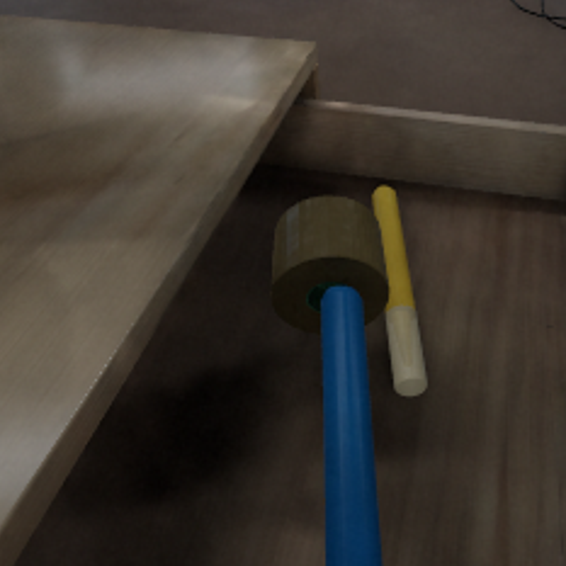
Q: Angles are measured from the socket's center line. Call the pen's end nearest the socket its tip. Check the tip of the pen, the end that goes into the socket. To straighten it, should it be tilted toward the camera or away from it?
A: Away from it
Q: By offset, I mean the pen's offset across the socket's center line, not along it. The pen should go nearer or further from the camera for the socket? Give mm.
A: Further, 12 mm.
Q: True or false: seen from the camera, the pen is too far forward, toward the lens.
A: True
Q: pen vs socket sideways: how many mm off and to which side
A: 4 mm, right
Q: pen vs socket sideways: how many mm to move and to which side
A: 4 mm, left
